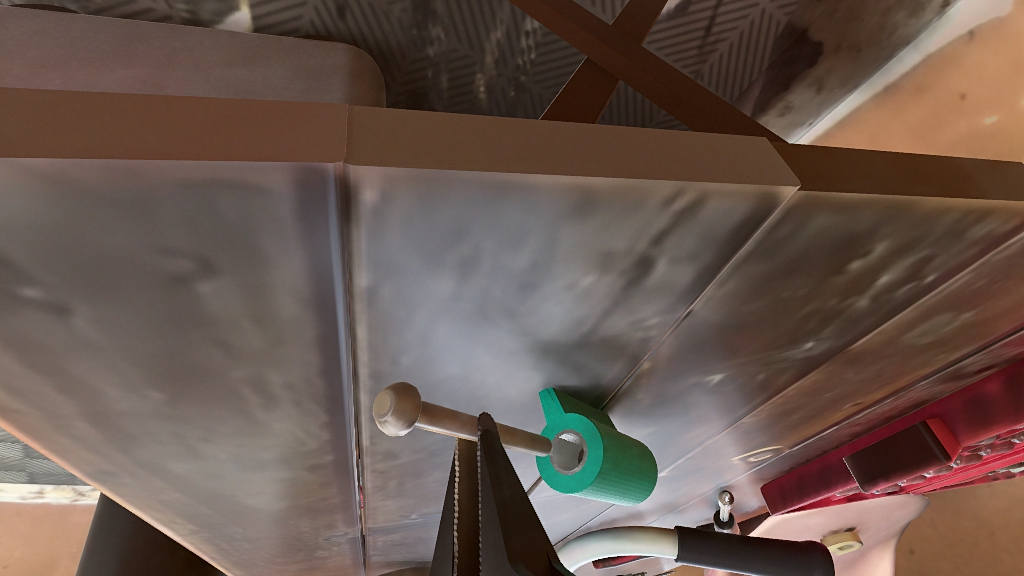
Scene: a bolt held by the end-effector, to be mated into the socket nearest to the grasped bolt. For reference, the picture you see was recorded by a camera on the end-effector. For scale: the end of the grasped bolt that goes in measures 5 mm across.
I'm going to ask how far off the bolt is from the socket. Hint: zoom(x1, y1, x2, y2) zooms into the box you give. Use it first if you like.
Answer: zoom(480, 390, 630, 540)
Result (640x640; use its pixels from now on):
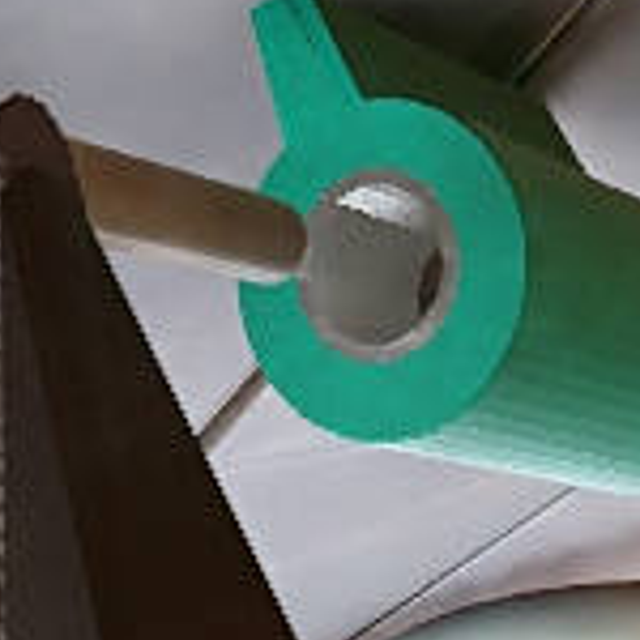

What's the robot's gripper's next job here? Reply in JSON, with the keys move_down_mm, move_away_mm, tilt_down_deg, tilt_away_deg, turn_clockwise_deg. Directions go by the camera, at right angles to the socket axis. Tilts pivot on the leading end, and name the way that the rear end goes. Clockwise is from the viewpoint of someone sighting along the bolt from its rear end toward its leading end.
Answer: {"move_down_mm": -0.6, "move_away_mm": 0.0, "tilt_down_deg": -1, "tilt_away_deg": 1, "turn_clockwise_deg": 0}
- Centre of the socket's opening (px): [375, 263]
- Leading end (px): [275, 242]
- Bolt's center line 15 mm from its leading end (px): [133, 205]
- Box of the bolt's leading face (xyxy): [240, 200, 311, 284]
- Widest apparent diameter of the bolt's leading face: 86 px
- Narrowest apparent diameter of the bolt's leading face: 70 px
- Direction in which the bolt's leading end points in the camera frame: [0.56, 0.37, 0.74]
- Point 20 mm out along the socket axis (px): [205, 208]
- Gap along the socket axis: 12.0 mm
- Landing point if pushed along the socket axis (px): [373, 273]
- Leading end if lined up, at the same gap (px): [277, 231]
